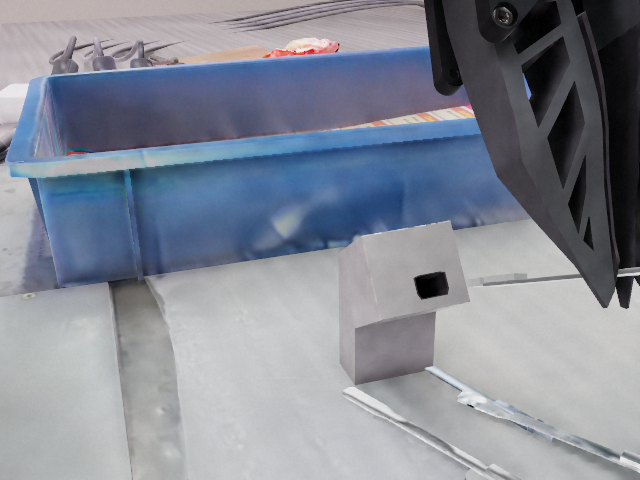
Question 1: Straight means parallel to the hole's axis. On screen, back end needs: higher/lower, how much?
Higher, 6°
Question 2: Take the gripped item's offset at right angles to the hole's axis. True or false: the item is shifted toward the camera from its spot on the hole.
False
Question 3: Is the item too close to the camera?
No.
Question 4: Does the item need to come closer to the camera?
Yes.
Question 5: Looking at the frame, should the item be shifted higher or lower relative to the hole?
Higher
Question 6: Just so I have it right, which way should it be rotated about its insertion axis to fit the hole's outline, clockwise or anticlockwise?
Anticlockwise
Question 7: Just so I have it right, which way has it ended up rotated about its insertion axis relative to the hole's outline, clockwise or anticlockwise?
Clockwise
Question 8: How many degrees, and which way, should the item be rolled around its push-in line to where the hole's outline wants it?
12° counterclockwise.
